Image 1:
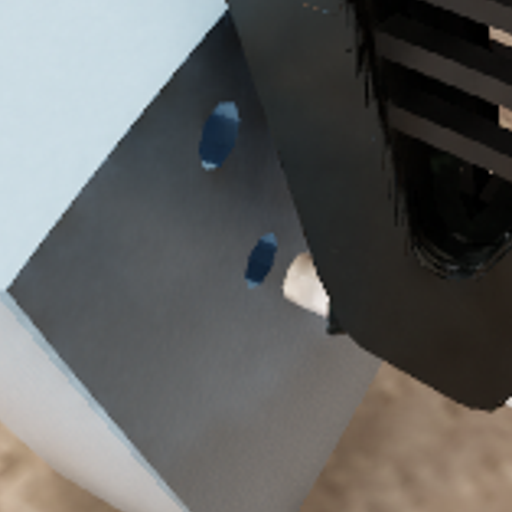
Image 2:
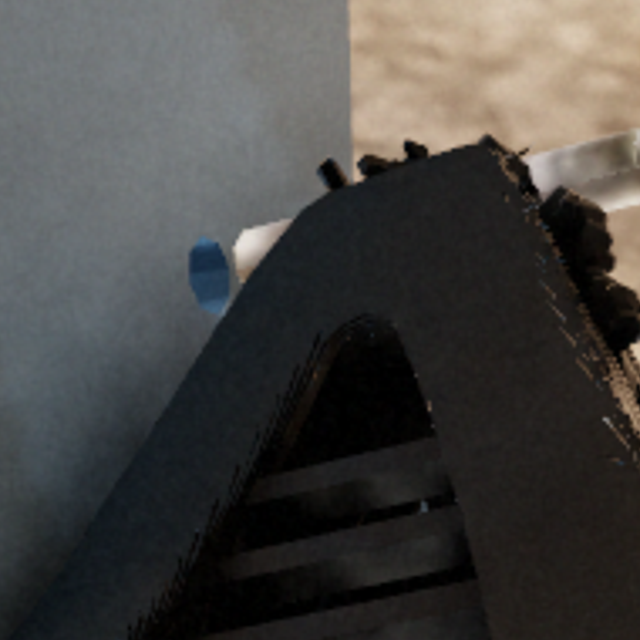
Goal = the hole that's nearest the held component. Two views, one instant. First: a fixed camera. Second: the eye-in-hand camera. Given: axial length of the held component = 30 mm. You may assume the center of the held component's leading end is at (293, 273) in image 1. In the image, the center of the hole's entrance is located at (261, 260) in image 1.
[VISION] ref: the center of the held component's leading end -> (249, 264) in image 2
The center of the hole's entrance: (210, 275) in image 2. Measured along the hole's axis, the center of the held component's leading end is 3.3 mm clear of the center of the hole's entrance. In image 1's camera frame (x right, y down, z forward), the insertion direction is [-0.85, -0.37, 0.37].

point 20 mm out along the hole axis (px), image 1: (463, 344)
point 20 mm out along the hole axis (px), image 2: (467, 231)
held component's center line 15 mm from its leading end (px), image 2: (443, 215)
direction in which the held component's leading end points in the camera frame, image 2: [-0.87, 0.27, 0.41]
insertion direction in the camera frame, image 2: [-0.87, 0.21, 0.45]
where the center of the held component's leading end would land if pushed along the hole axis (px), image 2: (208, 271)
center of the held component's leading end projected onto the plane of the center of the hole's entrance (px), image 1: (262, 260)
